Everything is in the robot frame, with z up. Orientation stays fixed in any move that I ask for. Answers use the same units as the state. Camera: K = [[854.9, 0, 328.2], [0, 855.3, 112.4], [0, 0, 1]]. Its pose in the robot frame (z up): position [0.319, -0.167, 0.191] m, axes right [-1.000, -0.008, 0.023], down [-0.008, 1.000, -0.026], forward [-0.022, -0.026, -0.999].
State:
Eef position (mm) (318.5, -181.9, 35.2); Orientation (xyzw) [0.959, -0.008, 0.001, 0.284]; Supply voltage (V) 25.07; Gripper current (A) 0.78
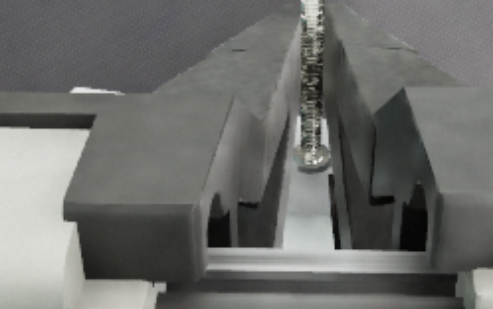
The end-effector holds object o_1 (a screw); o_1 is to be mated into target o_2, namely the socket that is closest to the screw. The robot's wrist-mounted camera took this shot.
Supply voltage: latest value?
25.07 V
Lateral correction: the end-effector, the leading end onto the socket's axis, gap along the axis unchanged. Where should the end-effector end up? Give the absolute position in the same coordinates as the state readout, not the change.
(318.5, -183.9, 31.8)
